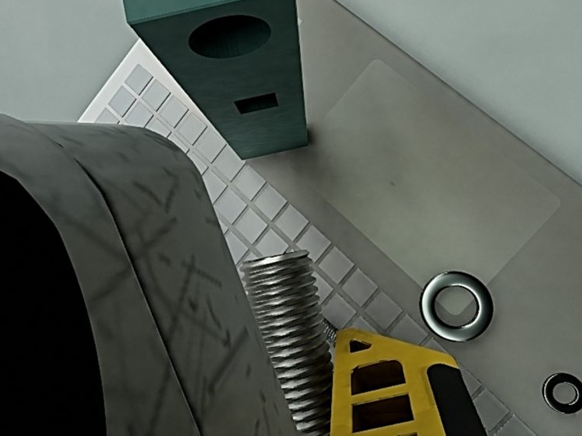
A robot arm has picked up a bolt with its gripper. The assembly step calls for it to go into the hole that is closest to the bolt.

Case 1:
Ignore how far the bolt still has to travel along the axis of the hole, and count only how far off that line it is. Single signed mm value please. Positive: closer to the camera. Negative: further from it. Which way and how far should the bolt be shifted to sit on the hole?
2.8
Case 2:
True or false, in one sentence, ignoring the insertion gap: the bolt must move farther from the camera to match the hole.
False, it must not move farther from the camera.
